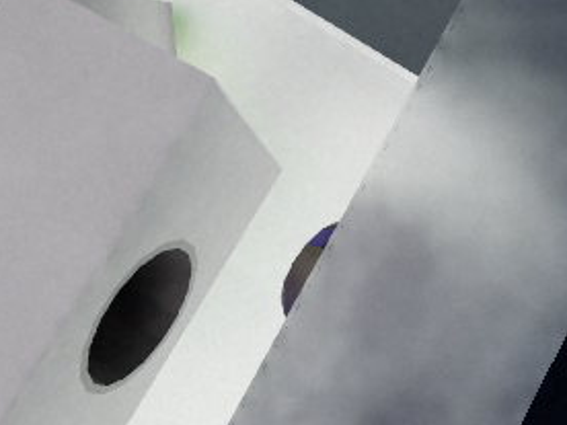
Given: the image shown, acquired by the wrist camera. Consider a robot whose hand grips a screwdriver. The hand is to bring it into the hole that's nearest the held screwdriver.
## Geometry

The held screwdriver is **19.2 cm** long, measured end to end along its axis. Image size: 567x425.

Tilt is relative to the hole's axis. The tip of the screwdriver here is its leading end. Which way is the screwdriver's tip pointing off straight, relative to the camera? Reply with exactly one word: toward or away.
away
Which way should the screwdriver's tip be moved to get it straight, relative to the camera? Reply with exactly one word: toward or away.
toward
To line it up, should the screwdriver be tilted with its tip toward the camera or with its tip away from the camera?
Tilt it 6.8° with its tip toward the camera.
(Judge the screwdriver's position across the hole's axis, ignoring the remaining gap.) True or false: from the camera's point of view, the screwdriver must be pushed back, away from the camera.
False
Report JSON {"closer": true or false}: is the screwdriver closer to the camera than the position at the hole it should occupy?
{"closer": false}
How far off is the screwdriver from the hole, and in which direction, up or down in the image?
23 mm up
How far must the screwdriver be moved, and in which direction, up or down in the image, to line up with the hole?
23 mm down
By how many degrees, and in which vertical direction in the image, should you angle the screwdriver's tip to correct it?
2.6° down
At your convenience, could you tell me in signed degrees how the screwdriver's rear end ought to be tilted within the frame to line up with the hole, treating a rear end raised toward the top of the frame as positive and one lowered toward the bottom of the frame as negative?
+2.6°
